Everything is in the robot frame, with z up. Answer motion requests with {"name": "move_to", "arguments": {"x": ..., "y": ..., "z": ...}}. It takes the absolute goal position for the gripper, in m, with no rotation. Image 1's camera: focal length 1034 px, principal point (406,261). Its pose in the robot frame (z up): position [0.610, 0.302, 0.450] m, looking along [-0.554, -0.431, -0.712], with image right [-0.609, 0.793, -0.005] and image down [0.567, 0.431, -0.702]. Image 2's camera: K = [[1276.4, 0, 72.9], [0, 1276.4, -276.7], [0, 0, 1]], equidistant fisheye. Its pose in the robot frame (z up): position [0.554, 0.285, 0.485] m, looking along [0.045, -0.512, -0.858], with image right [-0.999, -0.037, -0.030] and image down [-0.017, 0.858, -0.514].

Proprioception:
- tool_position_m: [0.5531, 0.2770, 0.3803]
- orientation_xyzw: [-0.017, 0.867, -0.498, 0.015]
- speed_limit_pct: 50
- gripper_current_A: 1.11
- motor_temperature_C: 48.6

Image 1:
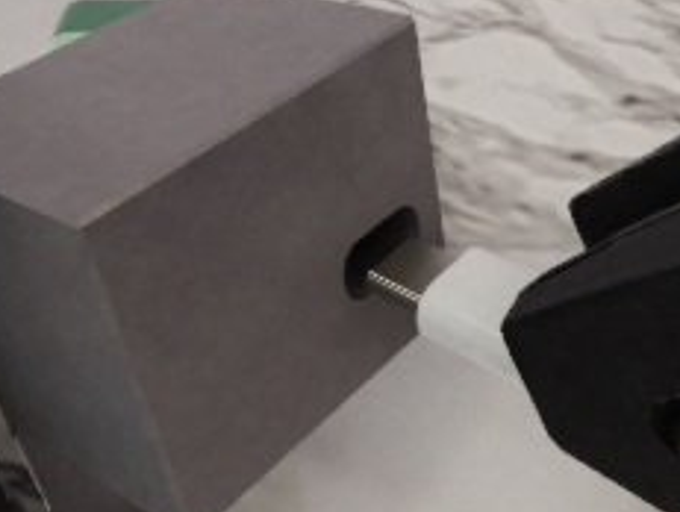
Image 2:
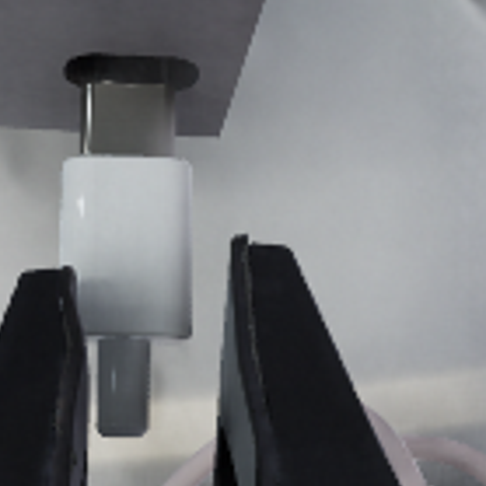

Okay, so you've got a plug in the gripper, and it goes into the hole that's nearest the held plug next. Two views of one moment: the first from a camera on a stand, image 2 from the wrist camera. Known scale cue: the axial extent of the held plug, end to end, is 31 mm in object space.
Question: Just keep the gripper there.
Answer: {"name": "move_to", "arguments": {"x": 0.5531, "y": 0.2770, "z": 0.3803}}
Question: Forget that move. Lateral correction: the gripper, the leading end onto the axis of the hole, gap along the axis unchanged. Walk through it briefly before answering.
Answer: Now at [0.5531, 0.2770, 0.3803]
Move by [-0.0002, -0.0001, 0.0007]
x: 0.5531 - 0.0002 = 0.5529
y: 0.2770 - 0.0001 = 0.2769
z: 0.3803 + 0.0007 = 0.3810
So: {"name": "move_to", "arguments": {"x": 0.5529, "y": 0.2769, "z": 0.3810}}
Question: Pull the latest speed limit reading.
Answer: 50%
